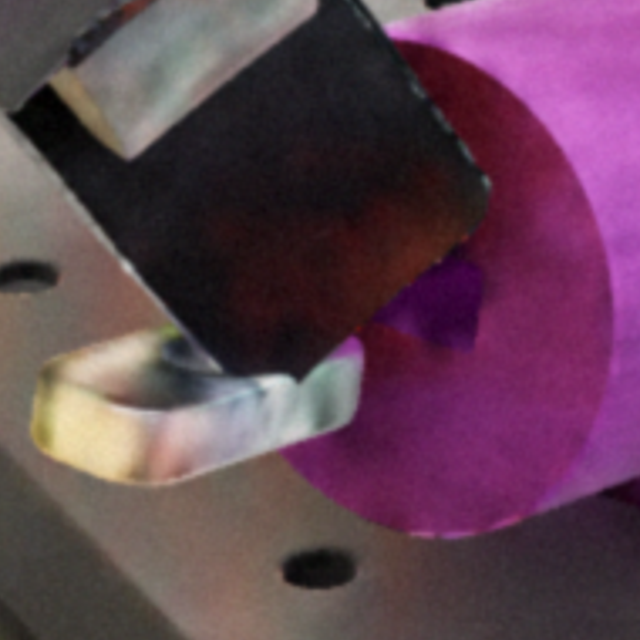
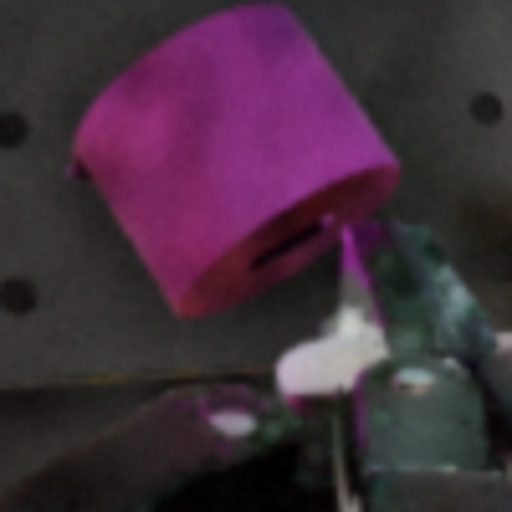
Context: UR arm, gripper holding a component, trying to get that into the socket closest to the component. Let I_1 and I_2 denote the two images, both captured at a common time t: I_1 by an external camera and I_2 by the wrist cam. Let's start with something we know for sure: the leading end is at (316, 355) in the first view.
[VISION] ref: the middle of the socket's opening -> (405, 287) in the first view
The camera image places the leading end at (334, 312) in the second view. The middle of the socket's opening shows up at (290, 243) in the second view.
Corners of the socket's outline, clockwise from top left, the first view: (337, 218), (484, 267), (474, 356), (327, 305)
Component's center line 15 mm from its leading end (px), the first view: (179, 399)
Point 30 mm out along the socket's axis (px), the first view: (136, 375)
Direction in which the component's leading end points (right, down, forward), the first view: [0.62, -0.18, 0.76]
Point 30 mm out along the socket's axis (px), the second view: (413, 433)
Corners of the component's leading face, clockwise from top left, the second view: (306, 324), (368, 288), (361, 300), (300, 335)
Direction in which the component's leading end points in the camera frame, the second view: [-0.49, -0.81, 0.32]
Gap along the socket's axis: 11 mm
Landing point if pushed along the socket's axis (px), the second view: (292, 247)
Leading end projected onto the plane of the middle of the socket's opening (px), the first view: (408, 324)

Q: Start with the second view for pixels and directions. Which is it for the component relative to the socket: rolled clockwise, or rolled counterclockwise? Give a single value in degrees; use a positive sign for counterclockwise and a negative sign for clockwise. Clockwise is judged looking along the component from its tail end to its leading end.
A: -2.0

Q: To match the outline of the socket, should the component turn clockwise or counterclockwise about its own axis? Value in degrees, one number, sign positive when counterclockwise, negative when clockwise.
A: +2.0

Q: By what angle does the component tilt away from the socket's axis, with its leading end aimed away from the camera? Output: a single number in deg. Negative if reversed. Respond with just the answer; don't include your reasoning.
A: +0.3

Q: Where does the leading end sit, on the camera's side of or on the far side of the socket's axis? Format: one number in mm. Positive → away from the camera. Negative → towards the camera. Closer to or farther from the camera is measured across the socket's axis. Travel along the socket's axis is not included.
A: +3

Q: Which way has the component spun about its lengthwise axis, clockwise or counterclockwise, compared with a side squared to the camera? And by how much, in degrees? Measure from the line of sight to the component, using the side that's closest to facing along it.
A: Hard to tell from this view: probably between 22.0° clockwise and 6.0° counterclockwise. A closer look or another angle would help.

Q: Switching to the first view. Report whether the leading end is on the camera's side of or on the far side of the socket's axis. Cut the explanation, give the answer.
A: Far side

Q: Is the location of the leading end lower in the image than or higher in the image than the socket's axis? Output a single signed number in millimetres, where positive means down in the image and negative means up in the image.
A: +3

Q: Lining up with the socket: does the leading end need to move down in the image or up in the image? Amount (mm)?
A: Up, 3 mm
